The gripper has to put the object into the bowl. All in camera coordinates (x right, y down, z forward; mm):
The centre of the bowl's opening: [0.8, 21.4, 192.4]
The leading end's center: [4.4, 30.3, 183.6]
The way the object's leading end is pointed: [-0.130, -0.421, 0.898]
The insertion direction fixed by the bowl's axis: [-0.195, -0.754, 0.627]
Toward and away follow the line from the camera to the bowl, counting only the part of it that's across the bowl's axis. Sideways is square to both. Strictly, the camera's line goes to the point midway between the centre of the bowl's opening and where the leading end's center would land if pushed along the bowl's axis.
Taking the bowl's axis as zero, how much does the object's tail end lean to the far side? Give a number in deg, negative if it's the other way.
-25
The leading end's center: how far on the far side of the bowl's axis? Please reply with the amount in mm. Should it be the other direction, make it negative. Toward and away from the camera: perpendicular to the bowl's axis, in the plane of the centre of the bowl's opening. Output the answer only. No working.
-0.9
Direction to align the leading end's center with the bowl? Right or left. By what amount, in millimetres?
1.2 mm left
